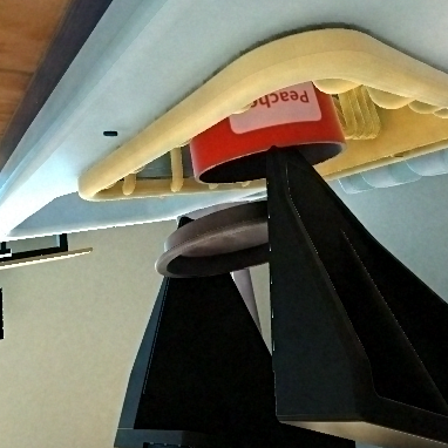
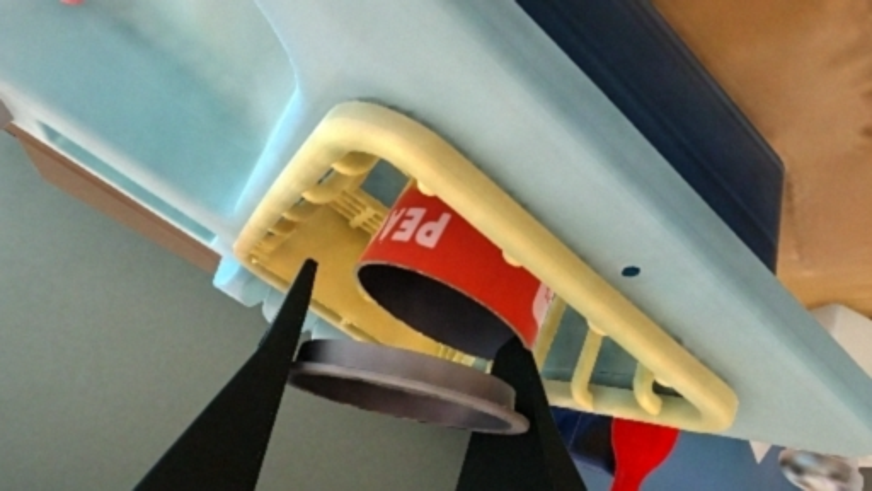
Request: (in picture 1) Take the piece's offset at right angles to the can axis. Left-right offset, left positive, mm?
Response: 17.1 mm
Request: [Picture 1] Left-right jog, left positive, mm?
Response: -17.1 mm
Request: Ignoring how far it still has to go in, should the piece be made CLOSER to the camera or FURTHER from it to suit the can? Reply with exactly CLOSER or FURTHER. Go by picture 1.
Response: FURTHER
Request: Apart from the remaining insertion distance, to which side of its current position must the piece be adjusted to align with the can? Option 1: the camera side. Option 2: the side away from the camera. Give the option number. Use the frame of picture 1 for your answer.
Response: 2
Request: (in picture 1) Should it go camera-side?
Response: No.
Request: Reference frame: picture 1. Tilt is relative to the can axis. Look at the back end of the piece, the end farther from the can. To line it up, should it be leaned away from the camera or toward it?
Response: Away
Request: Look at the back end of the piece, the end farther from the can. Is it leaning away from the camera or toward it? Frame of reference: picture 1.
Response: Toward it
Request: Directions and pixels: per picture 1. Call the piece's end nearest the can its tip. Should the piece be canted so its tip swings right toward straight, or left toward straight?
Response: Right
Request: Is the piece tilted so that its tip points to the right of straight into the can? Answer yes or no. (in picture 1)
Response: no
